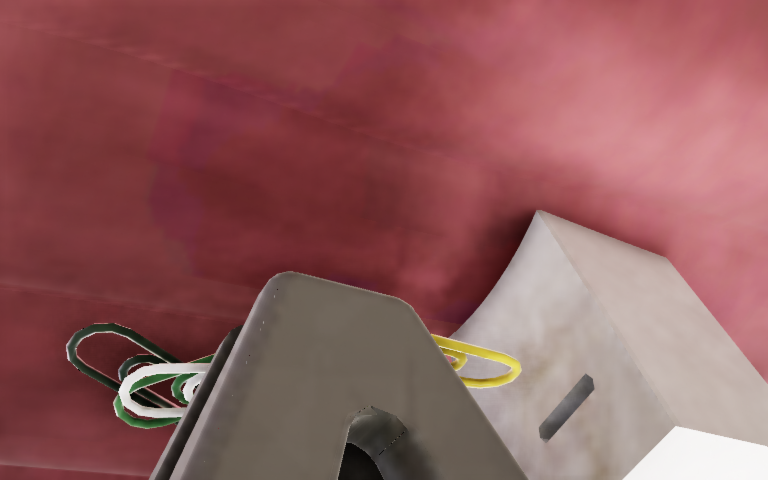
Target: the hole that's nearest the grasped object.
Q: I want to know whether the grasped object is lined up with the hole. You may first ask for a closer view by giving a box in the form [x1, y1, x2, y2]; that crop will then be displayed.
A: [430, 260, 650, 480]
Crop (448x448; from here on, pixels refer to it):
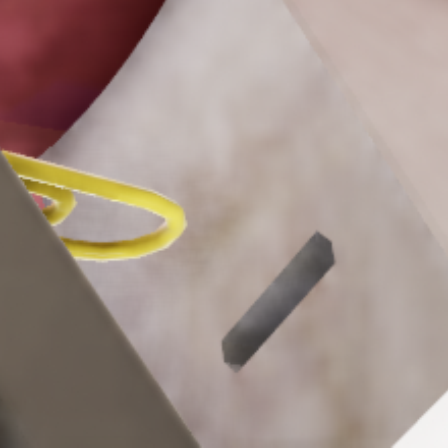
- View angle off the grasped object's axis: 53 degrees
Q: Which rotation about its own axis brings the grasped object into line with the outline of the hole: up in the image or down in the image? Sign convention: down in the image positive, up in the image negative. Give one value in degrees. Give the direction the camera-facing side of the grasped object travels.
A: -23
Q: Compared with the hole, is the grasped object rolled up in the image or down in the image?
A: Down
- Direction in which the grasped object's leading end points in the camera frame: [0.86, 0.27, 0.43]
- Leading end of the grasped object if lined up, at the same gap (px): (243, 296)
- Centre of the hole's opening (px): (276, 303)
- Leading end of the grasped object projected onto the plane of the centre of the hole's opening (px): (202, 247)
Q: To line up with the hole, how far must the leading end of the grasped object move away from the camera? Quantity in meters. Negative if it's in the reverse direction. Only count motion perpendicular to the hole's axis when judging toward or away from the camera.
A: -0.0064
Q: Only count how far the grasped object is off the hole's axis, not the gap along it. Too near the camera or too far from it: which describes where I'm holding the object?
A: Too far from it.
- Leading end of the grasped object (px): (171, 240)
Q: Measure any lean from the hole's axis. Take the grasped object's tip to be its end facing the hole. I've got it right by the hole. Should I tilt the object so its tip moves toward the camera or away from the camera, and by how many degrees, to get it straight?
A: Tip away from the camera, 2°
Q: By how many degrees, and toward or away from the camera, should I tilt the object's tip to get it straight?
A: 2 degrees, away from the camera.
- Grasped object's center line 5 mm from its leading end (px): (95, 221)
